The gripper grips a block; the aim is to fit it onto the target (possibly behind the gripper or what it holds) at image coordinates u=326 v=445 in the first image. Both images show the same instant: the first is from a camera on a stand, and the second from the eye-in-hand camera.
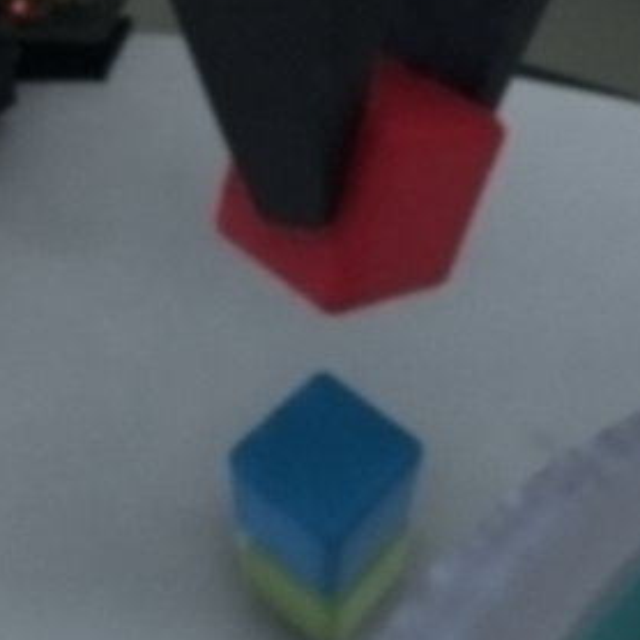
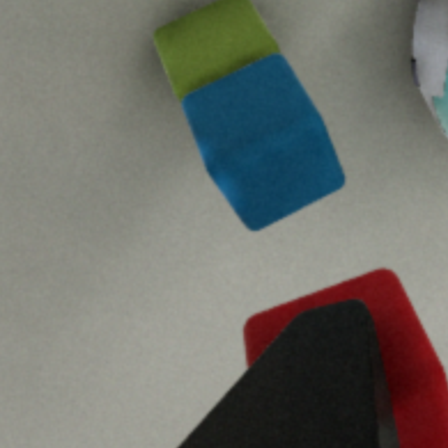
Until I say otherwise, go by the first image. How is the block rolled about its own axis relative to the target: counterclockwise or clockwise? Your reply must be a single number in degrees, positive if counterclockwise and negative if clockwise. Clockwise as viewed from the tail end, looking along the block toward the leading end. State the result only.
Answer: -6
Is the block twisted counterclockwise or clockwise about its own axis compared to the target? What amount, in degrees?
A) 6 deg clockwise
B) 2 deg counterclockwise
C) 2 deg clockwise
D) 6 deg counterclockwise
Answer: A
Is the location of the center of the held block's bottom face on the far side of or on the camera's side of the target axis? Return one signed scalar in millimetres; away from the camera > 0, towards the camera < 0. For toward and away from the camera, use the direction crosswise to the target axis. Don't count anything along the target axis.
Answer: 4.5
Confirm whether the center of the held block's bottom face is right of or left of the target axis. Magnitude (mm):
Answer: left, 2.1 mm
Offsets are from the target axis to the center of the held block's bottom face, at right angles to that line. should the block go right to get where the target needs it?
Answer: yes
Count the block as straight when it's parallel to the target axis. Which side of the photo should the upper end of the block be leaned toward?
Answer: The left.
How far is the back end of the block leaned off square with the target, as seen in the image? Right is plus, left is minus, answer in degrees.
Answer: 10°
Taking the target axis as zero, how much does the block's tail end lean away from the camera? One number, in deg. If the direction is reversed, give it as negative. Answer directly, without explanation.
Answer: 20
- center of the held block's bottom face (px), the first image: (328, 262)
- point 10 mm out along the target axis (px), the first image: (329, 410)
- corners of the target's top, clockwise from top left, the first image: (224, 451), (323, 363), (427, 441), (333, 540)
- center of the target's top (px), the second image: (285, 182)
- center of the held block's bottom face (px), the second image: (334, 336)
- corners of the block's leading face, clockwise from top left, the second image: (239, 313), (389, 258), (416, 357), (284, 408)
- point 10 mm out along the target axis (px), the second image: (302, 215)
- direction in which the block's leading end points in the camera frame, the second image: [-0.25, -0.45, 0.86]
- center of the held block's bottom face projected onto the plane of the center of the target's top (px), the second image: (263, 185)
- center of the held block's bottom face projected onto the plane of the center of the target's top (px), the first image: (316, 423)
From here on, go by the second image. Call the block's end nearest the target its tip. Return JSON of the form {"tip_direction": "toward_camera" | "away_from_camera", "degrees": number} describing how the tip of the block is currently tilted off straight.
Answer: {"tip_direction": "away_from_camera", "degrees": 21}
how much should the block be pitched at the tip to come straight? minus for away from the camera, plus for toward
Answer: +21°
